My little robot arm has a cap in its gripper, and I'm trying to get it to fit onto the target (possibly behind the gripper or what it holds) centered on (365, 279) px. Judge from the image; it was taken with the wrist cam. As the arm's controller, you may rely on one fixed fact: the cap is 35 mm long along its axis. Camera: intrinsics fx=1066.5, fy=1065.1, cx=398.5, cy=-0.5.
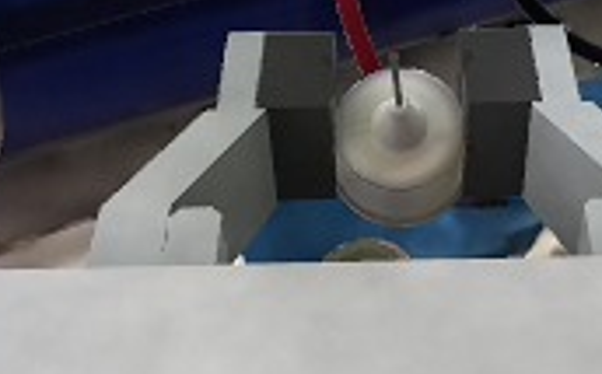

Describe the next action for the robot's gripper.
Move the cap 6 mm left and 8 mm to the near side. Then push it straight on.
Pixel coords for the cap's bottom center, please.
(399, 159)
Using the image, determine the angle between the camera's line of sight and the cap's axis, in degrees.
21
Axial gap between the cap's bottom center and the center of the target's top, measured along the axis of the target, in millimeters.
32 mm
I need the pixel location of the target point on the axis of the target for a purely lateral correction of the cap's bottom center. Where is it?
(359, 217)
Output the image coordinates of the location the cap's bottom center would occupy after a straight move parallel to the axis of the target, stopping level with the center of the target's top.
(399, 229)
